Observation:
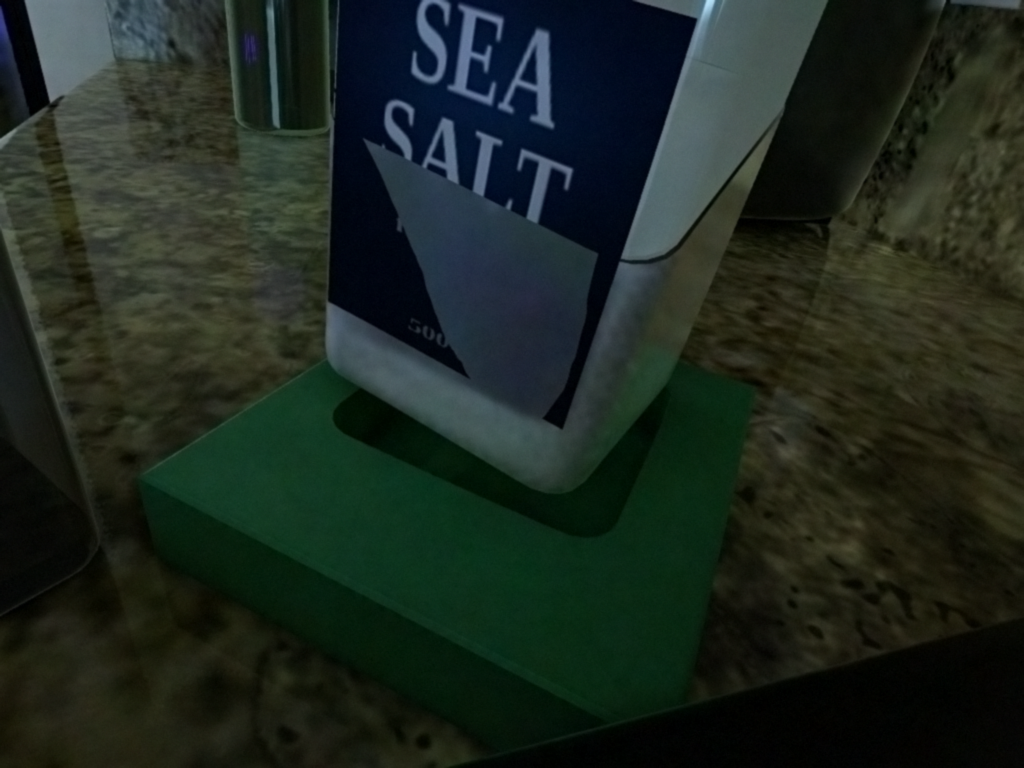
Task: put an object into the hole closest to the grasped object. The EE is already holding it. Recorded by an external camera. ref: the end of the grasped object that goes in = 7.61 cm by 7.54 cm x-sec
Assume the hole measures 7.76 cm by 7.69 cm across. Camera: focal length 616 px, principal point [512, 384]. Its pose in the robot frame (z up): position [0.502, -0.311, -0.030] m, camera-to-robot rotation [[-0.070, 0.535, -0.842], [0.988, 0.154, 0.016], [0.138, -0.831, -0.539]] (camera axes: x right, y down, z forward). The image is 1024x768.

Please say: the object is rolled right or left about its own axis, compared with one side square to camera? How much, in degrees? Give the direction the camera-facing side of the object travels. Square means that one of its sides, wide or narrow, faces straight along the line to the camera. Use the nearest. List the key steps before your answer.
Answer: Across its leading end, its midline runs from [406, 322] to [624, 434]
Square to the camera, that would run from [380, 343] to [633, 404]
So it's rolled about 25° left
Answer: 25° left

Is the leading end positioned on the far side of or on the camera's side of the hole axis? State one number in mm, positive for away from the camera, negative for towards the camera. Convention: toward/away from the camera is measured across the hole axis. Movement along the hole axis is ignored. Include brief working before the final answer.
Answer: Leading end at [507, 374], hole at [516, 403]
Gap along the axis ≈ 7.2 mm
Pushed straight in, it lands at [504, 395]
Its miss has a component of 5.4 px away from the camera
Scale that way ≈ 1.98 px/mm
Offset = 5.4 / 1.98 = 2.7 mm
Answer: 2.7

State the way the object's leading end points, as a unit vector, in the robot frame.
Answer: [-0.01, -0.06, -1.00]

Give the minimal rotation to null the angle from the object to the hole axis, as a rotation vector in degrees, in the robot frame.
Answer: [4, 0, 0]

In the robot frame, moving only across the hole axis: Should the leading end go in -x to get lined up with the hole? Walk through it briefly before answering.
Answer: Move right ≈ 3.7 mm, along [0.02, 1.00, 0.00]
Move away from the camera ≈ -2.7 mm, along [-1.00, 0.02, 0.00]
x: 3.7 × 0.02 + -2.7 × -1.0 = 2.8 mm
Answer: No

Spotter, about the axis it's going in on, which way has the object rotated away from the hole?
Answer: Clockwise

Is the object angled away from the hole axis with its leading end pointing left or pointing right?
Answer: Left

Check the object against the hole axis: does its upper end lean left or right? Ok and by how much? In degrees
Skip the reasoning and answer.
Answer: 4° right

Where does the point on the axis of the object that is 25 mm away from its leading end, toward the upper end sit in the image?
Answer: [526, 293]

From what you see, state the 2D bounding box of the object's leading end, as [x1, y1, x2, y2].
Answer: [313, 289, 669, 511]

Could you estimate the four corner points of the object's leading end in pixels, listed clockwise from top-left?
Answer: [313, 366], [475, 289], [669, 380], [559, 511]

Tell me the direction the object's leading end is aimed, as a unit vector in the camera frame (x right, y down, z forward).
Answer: [-0.20, 0.82, 0.54]

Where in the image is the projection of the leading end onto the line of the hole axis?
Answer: [519, 381]

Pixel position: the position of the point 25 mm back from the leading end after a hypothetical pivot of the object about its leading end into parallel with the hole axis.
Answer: [520, 292]
